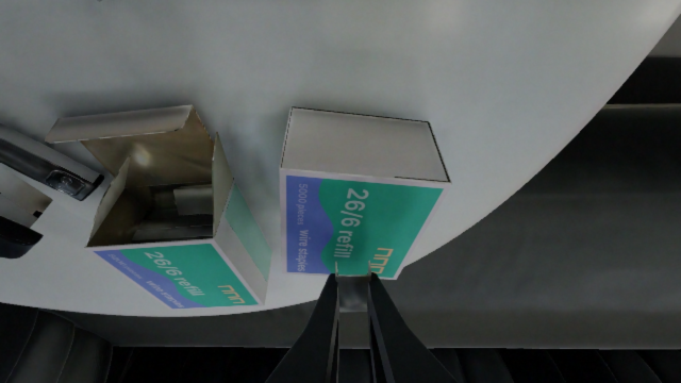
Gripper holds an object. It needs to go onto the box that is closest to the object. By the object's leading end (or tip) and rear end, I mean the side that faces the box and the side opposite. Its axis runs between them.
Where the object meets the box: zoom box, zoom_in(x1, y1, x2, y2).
zoom_in(190, 33, 540, 383)
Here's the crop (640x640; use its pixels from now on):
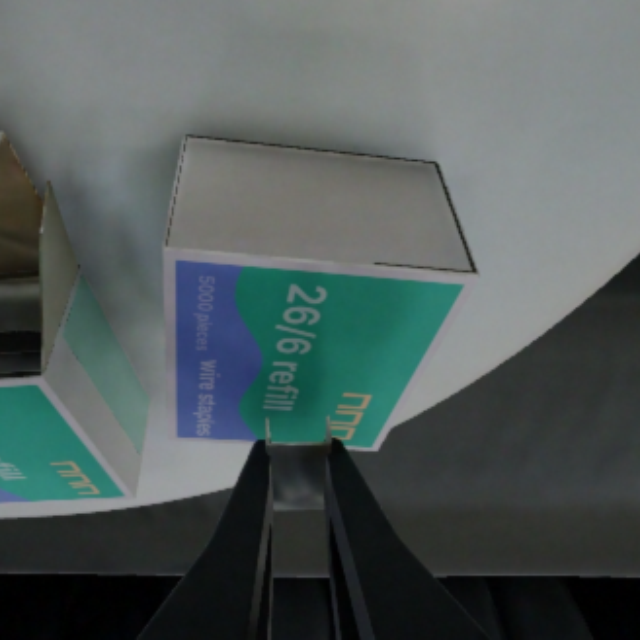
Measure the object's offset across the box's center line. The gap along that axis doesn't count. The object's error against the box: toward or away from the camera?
Away
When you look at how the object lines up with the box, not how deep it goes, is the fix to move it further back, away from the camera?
No
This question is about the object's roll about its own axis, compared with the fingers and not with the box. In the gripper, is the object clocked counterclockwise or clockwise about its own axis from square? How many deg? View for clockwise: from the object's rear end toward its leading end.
0 degrees
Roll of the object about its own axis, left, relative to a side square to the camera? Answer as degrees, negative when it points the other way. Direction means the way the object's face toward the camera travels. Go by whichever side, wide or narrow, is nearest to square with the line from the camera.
-1
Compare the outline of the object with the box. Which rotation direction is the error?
Counterclockwise
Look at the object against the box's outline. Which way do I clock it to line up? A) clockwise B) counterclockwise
A
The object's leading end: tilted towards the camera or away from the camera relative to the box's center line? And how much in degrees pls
away, 2 degrees
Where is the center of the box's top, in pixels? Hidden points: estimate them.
(295, 374)
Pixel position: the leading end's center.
(297, 453)
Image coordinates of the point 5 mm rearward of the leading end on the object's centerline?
(298, 476)
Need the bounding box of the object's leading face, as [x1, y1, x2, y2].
[265, 415, 329, 485]
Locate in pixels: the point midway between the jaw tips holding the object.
(297, 459)
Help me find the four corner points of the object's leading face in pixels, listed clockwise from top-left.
(265, 417), (329, 415), (324, 483), (271, 485)
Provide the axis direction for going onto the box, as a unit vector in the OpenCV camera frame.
[-0.01, -0.74, 0.67]
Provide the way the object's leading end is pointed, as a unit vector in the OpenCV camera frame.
[-0.01, -0.72, 0.70]
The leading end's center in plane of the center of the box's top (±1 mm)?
no
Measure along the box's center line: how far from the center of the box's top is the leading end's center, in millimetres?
10.6 mm
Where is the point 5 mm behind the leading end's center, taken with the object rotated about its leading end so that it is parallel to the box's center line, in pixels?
(298, 476)
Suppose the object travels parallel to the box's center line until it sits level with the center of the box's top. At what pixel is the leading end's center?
(295, 409)
